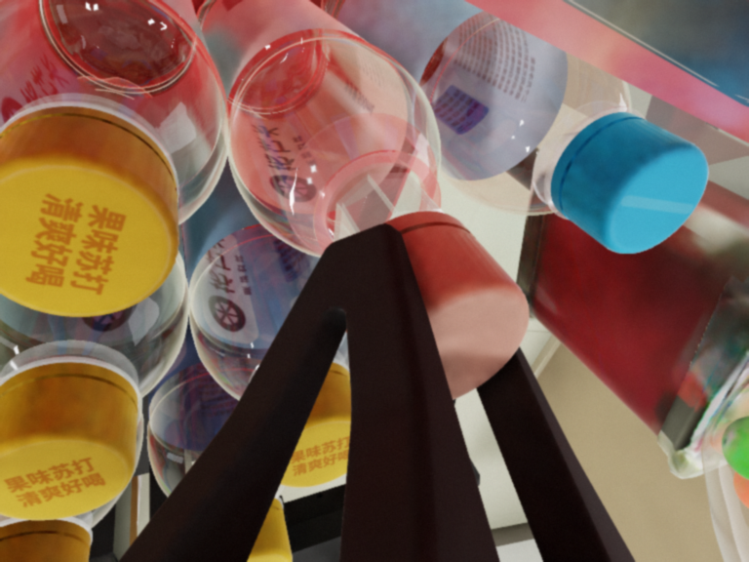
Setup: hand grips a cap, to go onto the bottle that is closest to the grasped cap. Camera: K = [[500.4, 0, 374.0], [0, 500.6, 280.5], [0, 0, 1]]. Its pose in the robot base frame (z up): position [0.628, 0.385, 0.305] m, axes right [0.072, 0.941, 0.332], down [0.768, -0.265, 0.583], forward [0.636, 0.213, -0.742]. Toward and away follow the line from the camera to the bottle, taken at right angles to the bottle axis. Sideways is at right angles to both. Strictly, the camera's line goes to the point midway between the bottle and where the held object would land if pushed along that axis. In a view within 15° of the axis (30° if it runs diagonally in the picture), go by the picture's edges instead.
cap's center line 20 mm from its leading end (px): x=457, y=352
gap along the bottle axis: 8 mm
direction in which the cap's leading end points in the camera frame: [-0.38, -0.62, 0.68]
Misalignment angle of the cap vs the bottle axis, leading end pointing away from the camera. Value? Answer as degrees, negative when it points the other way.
-5
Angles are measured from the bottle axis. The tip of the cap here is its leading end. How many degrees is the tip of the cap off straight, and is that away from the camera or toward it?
5°, toward the camera
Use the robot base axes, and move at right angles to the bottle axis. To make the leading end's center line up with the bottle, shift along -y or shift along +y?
+y
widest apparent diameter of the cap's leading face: 155 px
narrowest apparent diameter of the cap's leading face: 103 px
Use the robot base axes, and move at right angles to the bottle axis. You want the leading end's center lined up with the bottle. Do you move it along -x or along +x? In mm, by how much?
+x, 2 mm
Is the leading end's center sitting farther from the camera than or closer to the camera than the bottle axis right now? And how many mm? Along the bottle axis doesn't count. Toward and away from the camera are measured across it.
closer, 4 mm
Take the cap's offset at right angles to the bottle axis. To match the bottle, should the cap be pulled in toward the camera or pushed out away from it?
Pushed out
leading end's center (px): x=405, y=277
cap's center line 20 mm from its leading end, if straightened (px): x=451, y=349
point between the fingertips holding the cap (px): x=417, y=270
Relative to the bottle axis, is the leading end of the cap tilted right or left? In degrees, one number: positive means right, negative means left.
-1
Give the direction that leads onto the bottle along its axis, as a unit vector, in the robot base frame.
[0.00, 0.00, -1.00]
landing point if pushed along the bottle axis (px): x=390, y=255
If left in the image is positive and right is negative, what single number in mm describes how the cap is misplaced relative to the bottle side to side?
+3 mm
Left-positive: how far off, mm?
3 mm
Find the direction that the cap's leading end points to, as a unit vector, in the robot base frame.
[-0.07, -0.05, -1.00]
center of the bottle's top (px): x=409, y=258
